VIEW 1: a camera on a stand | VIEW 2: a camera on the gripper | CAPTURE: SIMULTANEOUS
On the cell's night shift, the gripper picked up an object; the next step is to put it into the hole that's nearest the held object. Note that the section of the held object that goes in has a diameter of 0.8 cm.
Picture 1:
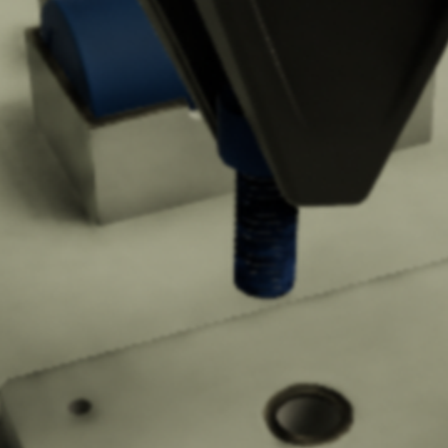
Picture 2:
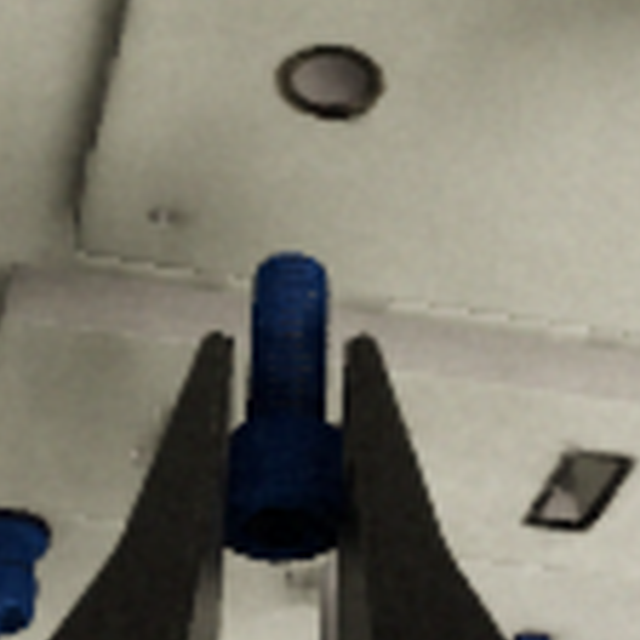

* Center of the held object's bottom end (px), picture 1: (264, 282)
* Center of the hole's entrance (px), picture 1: (308, 414)
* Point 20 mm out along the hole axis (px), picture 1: (310, 302)
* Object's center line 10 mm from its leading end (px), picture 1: (266, 219)
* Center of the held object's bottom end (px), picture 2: (291, 276)
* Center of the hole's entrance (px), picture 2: (330, 83)
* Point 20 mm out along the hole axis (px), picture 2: (328, 224)
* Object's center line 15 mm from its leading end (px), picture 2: (287, 402)
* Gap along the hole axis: 23.2 mm
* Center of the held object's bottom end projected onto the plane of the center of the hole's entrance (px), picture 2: (298, 110)
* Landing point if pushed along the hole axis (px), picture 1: (265, 413)

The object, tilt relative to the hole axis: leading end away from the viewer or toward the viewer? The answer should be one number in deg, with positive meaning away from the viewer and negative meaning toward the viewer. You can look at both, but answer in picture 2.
2

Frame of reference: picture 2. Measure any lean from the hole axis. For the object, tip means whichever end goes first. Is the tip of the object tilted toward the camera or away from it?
away

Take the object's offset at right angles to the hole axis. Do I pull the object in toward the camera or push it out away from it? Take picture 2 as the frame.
Pull it in toward the camera, 4.7 mm.

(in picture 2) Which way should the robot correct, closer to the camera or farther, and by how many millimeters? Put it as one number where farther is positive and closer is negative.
-4.7 mm
